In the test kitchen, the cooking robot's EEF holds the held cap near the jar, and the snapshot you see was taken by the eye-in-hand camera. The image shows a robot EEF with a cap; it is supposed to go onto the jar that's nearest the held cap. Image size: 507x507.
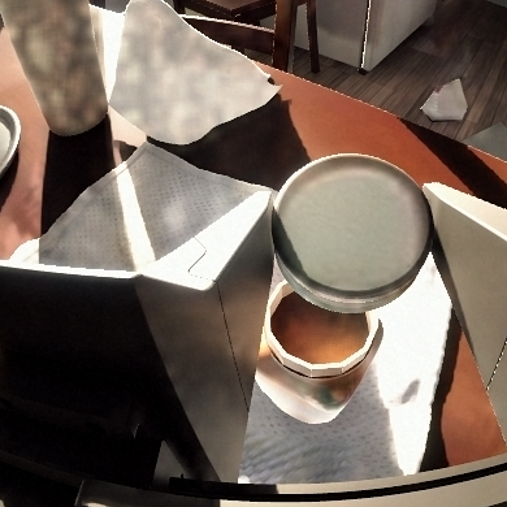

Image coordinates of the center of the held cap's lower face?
(350, 239)
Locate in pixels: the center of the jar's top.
(321, 316)
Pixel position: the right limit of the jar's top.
(378, 325)
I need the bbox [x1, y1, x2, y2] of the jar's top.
[264, 268, 378, 369]
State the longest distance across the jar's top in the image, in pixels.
114 px
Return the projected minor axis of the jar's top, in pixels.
100 px
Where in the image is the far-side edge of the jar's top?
(331, 269)
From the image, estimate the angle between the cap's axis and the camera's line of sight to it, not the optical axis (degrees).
25.3 degrees
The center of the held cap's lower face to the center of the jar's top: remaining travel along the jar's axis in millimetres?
27 mm
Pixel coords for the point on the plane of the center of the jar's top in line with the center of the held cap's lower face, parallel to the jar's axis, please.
(340, 286)
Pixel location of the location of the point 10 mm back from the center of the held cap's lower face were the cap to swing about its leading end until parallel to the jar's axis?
(354, 217)
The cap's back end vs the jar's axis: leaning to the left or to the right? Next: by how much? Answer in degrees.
left, 0.9 degrees
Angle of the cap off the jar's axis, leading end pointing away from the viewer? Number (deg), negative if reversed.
10.8
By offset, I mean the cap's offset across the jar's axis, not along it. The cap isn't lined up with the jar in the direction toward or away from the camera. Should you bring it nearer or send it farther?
Nearer
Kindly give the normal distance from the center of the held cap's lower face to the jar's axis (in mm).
13 mm
